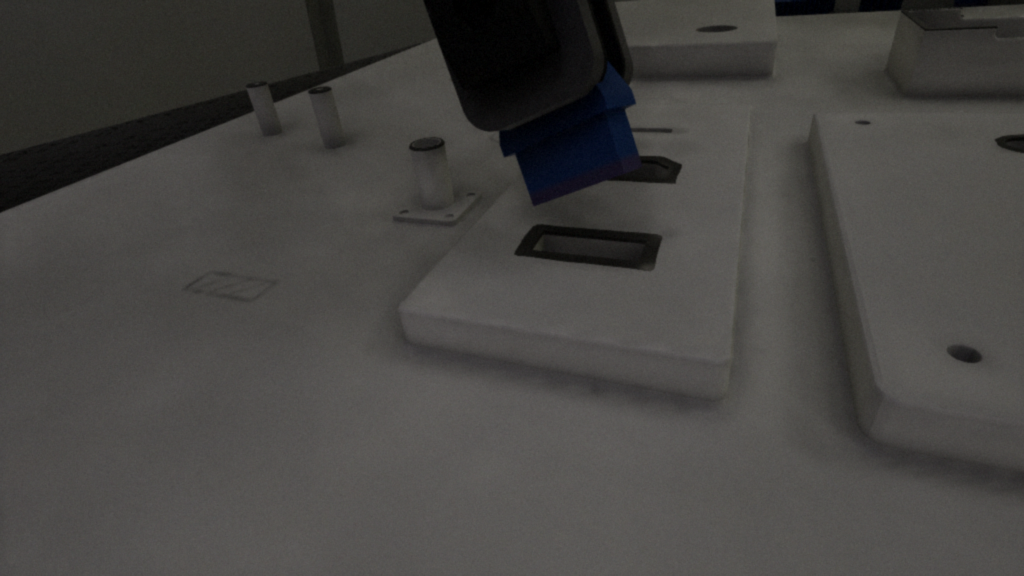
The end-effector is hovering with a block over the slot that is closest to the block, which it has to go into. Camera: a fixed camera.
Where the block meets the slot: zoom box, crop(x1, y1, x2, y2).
crop(490, 90, 720, 320)
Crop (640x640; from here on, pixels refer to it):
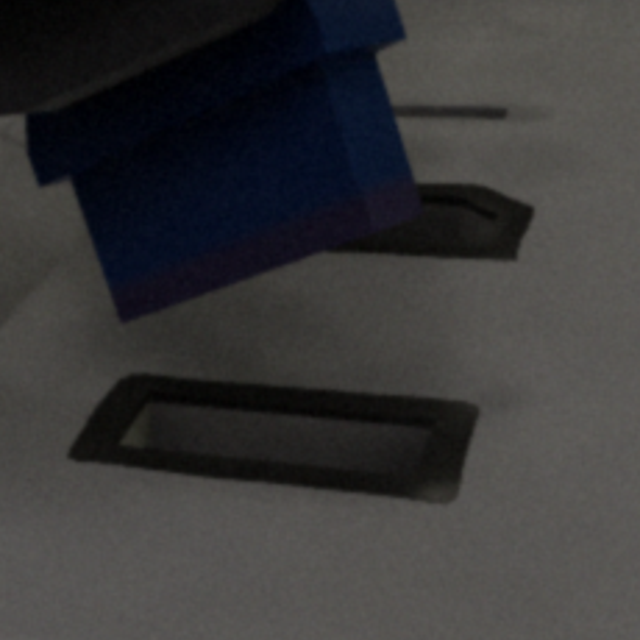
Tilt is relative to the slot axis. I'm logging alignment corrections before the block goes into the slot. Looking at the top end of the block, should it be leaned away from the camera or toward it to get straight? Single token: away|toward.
toward
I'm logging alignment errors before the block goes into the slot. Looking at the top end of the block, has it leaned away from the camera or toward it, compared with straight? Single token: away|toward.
away
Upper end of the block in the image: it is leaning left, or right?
left
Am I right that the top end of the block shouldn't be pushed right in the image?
No
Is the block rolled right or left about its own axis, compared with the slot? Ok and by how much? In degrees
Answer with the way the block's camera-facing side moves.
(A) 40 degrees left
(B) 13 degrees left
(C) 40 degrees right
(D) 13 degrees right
B
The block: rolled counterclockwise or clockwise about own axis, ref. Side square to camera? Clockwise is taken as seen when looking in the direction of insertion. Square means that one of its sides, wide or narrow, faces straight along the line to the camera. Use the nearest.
Clockwise
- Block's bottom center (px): (266, 271)
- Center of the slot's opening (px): (271, 431)
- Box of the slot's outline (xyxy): [118, 393, 430, 473]
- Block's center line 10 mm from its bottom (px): (212, 109)
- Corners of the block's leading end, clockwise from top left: (120, 324), (177, 303), (426, 214), (375, 233)
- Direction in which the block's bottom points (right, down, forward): [0.34, 0.93, 0.13]
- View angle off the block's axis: 90 degrees
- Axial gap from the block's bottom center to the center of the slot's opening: 10.9 mm
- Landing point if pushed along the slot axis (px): (270, 431)
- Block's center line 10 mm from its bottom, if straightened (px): (263, 105)
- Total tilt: 28 degrees
